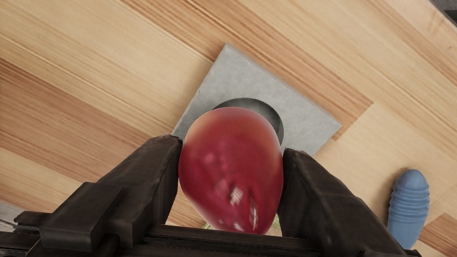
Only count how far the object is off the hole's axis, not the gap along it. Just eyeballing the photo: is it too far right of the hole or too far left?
It's too far left.
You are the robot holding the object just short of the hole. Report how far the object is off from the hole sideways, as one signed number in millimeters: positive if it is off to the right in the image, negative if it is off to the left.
-5.6 mm
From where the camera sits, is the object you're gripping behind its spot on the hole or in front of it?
In front
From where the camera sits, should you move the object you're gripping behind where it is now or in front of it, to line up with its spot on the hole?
Behind
